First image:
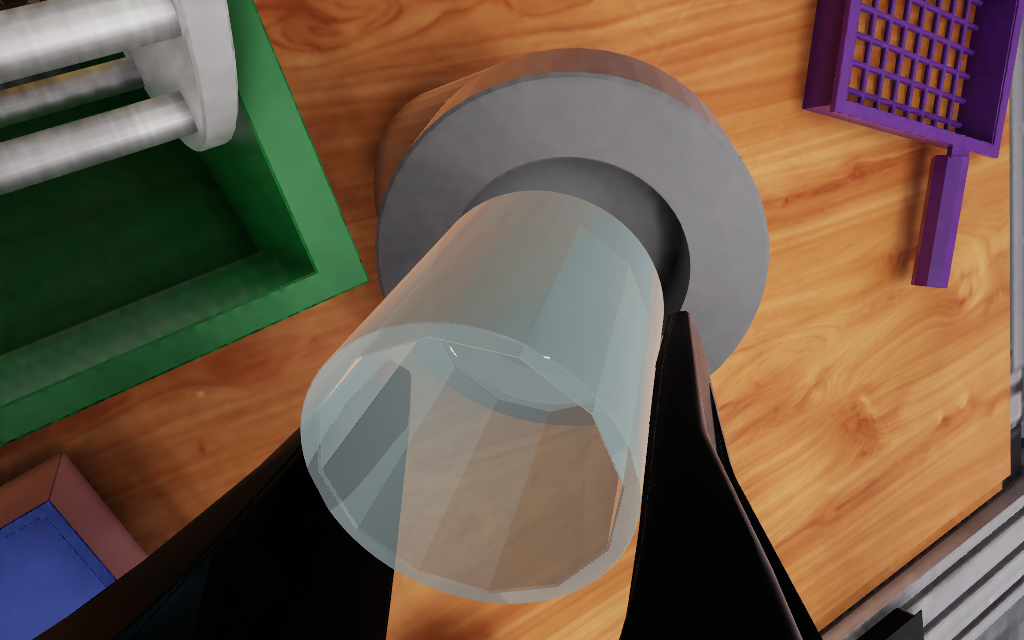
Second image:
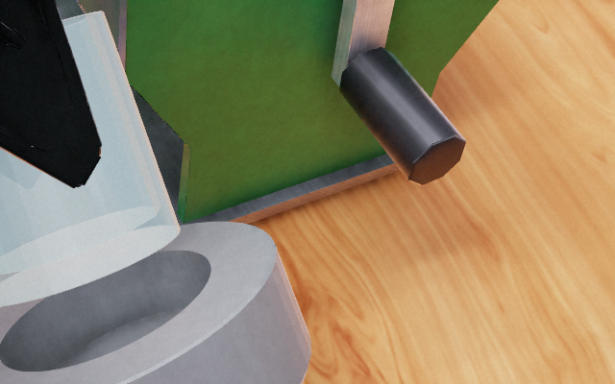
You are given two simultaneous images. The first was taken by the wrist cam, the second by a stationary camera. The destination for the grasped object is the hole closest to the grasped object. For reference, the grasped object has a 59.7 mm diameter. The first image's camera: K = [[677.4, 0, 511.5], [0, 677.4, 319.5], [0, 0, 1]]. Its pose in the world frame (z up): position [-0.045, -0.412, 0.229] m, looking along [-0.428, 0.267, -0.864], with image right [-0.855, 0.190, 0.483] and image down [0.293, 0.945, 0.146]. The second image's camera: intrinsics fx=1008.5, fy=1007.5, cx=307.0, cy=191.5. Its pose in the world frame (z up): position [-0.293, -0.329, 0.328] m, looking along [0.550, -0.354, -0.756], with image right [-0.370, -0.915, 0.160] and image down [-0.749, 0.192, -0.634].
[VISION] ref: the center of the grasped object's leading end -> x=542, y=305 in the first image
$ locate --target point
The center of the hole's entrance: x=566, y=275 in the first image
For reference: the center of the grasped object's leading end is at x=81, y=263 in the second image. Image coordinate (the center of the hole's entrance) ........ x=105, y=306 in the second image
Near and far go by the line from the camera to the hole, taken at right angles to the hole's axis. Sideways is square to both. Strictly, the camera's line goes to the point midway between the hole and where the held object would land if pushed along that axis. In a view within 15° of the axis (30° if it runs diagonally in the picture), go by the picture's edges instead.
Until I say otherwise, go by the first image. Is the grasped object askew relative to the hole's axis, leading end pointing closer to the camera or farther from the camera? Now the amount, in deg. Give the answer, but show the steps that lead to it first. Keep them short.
If it were straight, the grasped object would be seen about 30° from end-on
It's seen about 29° from end-on
Its back end leans 30 - 29 = 1° closer to the camera, so its leading end points farther from the camera
Answer: farther, 1°

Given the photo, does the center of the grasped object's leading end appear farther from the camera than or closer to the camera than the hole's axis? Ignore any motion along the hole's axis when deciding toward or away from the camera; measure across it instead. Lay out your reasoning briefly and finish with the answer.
The first image: leading end at x=542, y=305, hole at x=566, y=275
The second image: leading end at x=81, y=263, hole at x=105, y=306
Let g be the gap along the axis, d the offset away from the first image's camera, and s the offset to the right in the first image
s ≈ -5.3 mm
In the first image it looks 7.9 mm out along the axis: 0.46 g + 0.89 d + 0.03 s = 7.9
In the second image it looks 13.9 mm out along the axis: 0.93 g + 0.08 d - 0.35 s = 13.9
Solving: g = 12.7 mm, d = 2.5 mm
Answer: farther

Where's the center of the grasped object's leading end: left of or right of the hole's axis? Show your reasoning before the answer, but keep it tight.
Leading end at x=542, y=305, hole at x=566, y=275
Gap along the axis ≈ 12.8 mm
Pushed straight in, it lands at x=545, y=281
Its miss has a component of 19.9 px left
Scale that way ≈ 3.76 px/mm
Offset = 19.9 / 3.76 = 5.3 mm
Answer: left

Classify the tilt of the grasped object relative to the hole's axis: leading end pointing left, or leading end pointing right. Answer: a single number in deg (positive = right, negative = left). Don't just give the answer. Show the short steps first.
Leading end at x=542, y=305
50 mm back along its center line: x=487, y=423
If it were straight, that would be at x=525, y=437
The difference has a component of 39.7 px left
At about 5.29 px/mm, that's 39.7 / 5.29 = 7.5 mm
Its back end leans asin(7.5 / 50) = 9° that way, so its leading end points right
Answer: 9
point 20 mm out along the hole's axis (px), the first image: x=563, y=314
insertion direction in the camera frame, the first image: [0.10, -0.52, 0.85]
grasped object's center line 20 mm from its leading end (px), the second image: x=57, y=199
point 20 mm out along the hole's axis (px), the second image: x=78, y=245
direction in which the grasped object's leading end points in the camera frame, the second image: [0.30, 0.93, 0.18]
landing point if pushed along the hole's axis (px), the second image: x=98, y=301

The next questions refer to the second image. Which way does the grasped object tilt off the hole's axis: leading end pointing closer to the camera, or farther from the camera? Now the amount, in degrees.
closer, 8°

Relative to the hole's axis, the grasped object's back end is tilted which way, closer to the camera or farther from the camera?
farther
